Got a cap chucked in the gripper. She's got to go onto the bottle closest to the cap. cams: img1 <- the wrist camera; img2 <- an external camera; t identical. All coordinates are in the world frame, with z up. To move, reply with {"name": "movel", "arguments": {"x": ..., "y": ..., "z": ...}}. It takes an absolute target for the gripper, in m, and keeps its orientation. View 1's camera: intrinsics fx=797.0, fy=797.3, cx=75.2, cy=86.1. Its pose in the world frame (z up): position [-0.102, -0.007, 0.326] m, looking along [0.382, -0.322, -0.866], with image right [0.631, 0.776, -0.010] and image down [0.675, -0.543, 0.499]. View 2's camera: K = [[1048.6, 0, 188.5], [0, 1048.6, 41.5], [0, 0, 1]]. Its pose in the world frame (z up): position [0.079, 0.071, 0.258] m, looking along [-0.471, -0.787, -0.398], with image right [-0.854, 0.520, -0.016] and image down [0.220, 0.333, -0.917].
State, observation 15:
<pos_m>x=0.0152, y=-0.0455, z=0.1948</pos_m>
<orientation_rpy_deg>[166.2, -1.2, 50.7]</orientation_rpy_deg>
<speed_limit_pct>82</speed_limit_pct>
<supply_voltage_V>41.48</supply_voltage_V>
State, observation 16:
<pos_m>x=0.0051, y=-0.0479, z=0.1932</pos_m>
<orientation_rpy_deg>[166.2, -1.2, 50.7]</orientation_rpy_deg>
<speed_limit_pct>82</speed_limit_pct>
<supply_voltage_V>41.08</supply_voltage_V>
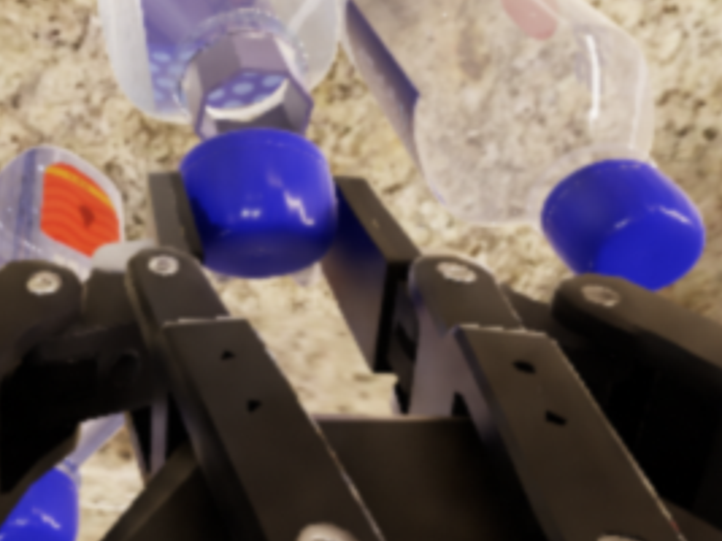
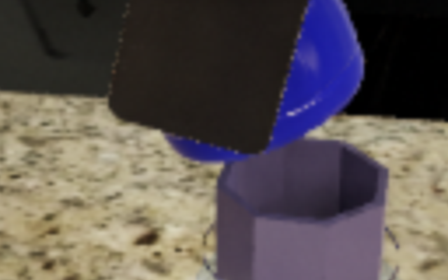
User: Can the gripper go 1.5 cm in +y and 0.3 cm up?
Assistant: {"name": "movel", "arguments": {"x": 0.0051, "y": -0.0329, "z": 0.1962}}
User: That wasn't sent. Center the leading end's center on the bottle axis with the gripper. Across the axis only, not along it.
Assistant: {"name": "movel", "arguments": {"x": 0.0022, "y": -0.0429, "z": 0.1932}}
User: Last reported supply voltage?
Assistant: 41.08 V
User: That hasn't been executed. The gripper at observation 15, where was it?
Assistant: x=0.0152, y=-0.0455, z=0.1948
